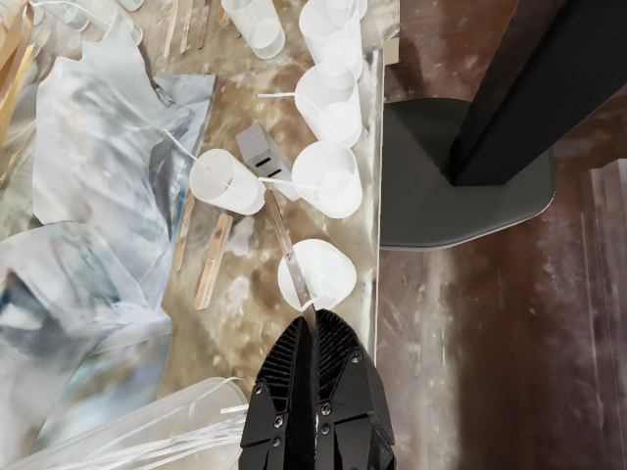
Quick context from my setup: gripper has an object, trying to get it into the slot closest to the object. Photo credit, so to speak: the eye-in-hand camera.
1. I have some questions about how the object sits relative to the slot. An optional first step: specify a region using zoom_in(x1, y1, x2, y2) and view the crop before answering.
zoom_in(210, 140, 320, 250)
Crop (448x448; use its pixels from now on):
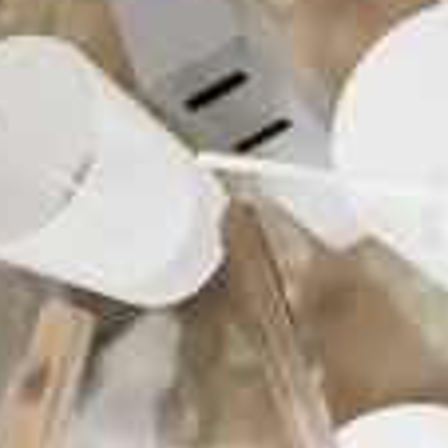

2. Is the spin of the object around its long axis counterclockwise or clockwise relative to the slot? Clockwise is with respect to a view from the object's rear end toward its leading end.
Counterclockwise

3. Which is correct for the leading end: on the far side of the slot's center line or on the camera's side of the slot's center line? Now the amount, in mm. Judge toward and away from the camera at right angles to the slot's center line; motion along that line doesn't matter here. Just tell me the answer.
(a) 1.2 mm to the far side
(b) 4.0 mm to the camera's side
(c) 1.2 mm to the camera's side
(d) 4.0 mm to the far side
d

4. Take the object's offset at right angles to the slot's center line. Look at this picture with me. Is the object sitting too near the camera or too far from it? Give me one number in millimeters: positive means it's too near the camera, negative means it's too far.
-4.0 mm

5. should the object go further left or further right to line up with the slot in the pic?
further right

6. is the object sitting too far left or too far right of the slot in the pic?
too far left
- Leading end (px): x=230, y=204
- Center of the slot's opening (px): x=216, y=91
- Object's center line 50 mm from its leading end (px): x=308, y=429
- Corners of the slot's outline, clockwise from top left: x=184, y=102, x=238, y=70, x=248, y=80, x=194, y=111
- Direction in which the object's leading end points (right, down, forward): [-0.35, -0.89, 0.29]
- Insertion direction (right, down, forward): [-0.37, -0.89, 0.28]
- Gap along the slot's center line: 23.2 mm
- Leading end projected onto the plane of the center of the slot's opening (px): x=195, y=111
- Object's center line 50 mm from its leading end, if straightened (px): x=313, y=429
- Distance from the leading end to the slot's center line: 6.7 mm
